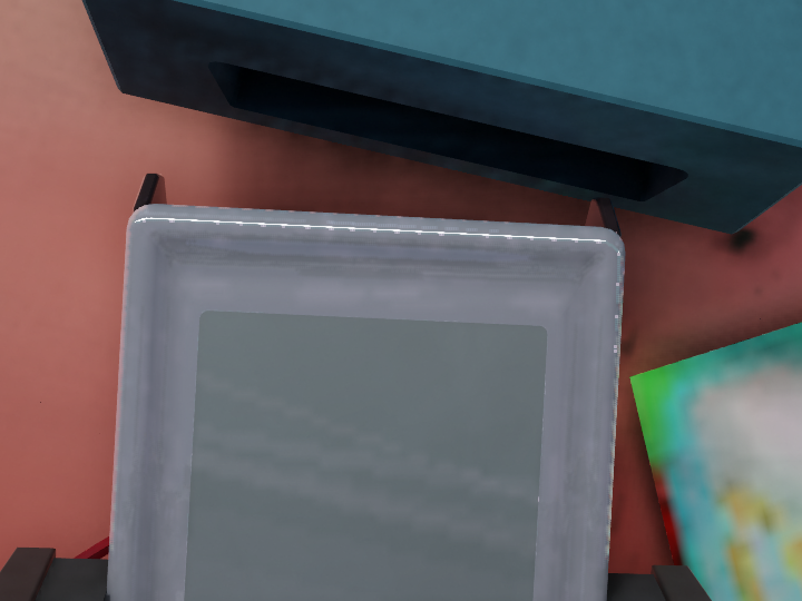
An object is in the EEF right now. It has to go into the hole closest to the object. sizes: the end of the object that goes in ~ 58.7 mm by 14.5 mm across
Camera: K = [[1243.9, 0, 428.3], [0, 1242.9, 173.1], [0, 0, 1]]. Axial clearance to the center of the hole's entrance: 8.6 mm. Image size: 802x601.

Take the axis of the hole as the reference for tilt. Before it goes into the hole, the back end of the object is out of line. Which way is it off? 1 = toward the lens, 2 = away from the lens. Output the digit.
2
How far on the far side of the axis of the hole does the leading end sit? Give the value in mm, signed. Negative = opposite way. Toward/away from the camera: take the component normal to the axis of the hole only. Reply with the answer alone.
-2
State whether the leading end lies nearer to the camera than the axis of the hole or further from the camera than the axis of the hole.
Nearer
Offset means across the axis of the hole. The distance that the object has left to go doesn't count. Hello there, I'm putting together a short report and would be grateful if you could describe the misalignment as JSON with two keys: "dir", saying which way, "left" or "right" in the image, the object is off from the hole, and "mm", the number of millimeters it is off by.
{"dir": "left", "mm": 6}
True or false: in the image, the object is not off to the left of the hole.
False
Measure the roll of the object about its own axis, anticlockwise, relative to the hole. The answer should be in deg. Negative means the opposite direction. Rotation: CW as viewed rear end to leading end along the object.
-1
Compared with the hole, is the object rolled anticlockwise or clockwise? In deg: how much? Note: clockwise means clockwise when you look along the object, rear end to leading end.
Clockwise, 1°
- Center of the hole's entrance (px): (444, 136)
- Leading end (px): (381, 185)
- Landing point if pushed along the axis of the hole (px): (396, 120)
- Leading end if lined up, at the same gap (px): (430, 200)
